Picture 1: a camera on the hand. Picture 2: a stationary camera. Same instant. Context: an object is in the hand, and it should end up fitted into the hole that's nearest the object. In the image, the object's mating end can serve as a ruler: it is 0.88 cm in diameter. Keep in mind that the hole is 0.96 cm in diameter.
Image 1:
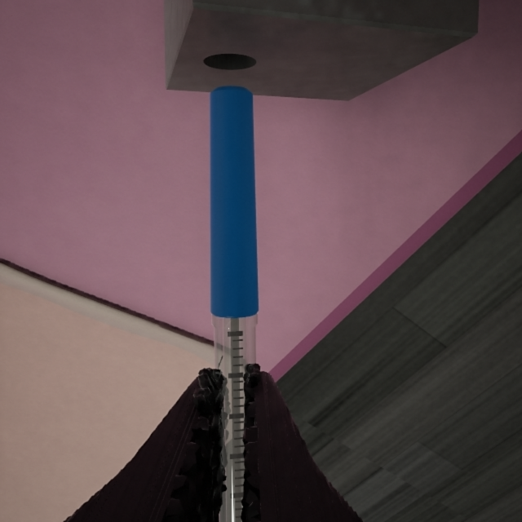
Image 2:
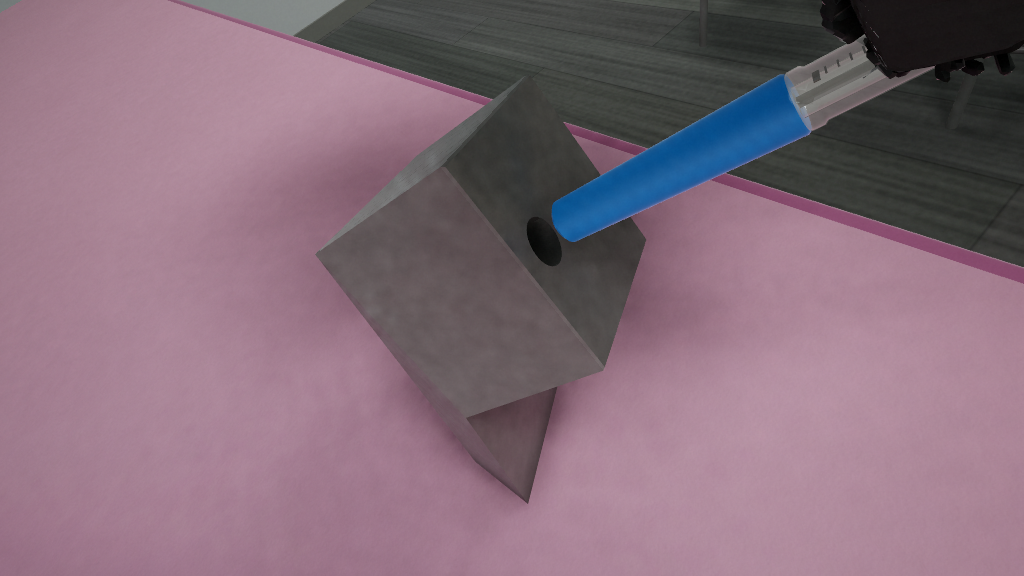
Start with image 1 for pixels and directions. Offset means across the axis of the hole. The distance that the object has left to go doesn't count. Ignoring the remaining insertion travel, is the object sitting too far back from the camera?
No.
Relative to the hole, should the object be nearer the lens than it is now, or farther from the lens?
Farther
